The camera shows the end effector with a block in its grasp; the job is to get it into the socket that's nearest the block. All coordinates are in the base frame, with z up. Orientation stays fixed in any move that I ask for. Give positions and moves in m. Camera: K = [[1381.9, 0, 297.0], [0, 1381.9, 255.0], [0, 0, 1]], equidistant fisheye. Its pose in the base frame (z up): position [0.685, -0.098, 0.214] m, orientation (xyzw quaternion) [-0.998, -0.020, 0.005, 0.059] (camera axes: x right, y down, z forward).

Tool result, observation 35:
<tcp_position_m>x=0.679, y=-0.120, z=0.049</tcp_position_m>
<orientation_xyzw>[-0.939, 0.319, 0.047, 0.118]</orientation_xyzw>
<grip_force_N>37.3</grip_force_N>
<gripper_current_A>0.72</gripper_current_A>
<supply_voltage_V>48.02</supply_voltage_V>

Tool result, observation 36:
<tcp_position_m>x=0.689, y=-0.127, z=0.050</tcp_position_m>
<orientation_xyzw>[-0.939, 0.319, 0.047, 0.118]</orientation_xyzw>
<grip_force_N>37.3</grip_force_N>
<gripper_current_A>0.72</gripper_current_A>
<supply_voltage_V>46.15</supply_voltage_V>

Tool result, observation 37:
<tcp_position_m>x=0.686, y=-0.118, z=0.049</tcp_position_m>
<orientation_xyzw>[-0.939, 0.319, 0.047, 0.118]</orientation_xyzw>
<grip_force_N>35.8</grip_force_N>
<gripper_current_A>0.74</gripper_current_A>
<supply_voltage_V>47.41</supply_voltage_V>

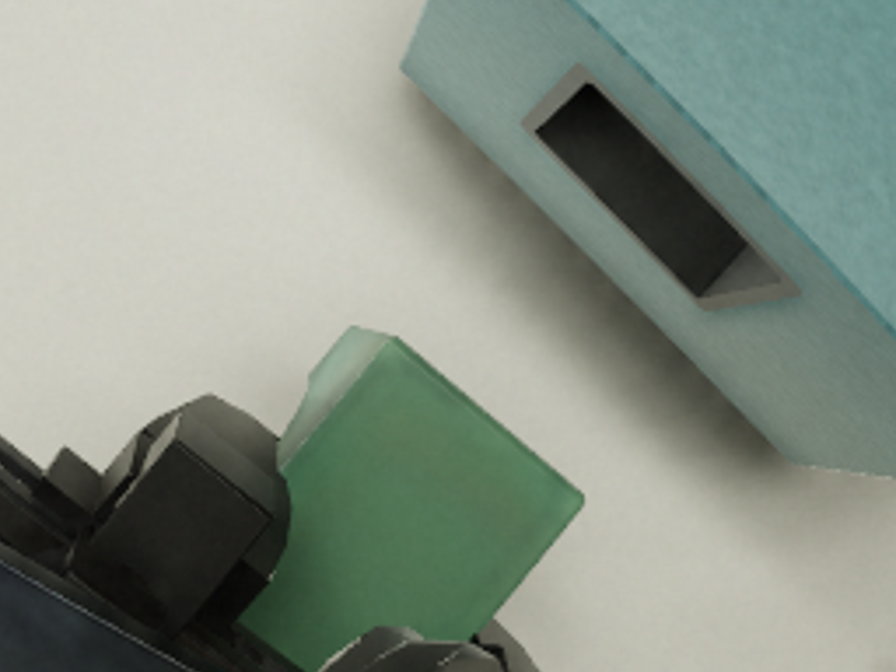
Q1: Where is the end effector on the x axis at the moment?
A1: 0.686
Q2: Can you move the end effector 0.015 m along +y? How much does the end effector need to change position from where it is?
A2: x=0.000, y=0.015, z=0.000
